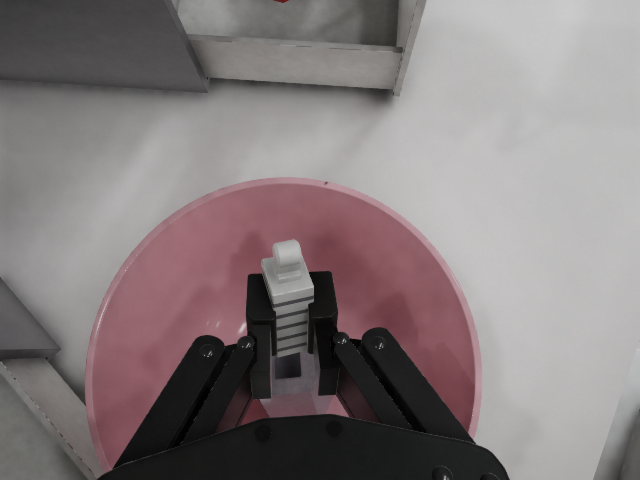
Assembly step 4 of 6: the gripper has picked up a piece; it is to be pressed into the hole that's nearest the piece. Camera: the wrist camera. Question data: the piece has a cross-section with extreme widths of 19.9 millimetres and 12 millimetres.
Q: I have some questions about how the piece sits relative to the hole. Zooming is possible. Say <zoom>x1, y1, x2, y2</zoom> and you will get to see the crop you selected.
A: <zoom>110, 170, 420, 480</zoom>
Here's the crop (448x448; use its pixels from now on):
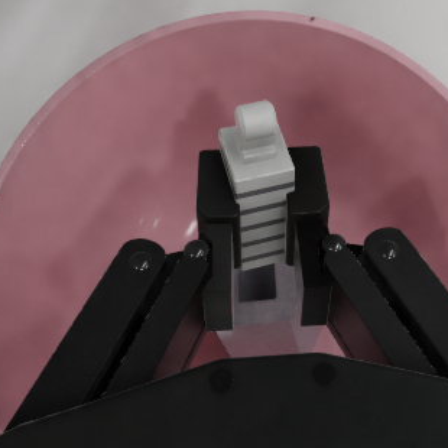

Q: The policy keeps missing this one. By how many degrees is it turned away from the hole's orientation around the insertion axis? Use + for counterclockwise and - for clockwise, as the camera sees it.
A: 13°

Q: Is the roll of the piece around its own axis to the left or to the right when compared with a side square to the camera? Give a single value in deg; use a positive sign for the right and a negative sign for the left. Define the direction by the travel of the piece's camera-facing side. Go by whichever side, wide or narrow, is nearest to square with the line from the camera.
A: 14

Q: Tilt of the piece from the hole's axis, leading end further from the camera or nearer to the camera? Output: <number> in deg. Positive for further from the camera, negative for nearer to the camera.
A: -7

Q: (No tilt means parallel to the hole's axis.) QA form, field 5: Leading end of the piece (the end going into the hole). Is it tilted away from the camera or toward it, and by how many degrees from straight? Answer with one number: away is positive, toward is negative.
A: -7°

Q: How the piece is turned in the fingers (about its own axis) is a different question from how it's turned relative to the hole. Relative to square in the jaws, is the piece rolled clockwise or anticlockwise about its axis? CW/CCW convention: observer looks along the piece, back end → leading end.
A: anticlockwise

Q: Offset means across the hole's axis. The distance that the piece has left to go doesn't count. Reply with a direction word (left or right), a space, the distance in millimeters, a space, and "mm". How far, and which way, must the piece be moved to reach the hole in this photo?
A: left 4 mm

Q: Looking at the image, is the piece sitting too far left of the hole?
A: No

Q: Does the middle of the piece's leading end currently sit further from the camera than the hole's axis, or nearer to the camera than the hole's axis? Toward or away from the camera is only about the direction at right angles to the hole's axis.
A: nearer

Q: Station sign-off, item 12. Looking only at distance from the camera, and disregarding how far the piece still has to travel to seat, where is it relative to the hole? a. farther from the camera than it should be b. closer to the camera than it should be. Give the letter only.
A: b

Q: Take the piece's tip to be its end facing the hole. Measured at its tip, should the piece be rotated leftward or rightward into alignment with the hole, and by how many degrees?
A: Rightward, 10°

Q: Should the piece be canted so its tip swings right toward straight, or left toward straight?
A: Right

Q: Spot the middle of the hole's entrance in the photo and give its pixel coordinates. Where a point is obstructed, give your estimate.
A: (249, 263)

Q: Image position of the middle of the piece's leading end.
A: (256, 228)

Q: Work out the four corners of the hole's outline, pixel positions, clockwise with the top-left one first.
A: (224, 229), (272, 224), (276, 298), (226, 304)

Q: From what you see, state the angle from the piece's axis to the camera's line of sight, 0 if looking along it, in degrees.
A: 34

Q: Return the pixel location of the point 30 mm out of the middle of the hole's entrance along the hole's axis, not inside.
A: (232, 215)

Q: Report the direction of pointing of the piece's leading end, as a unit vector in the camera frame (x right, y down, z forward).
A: [-0.04, 0.69, 0.73]

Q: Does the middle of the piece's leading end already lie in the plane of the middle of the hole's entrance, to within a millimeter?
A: no

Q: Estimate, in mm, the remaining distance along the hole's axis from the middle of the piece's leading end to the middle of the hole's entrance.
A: 39 mm

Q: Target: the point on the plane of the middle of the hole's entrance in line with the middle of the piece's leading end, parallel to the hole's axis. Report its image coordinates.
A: (275, 288)
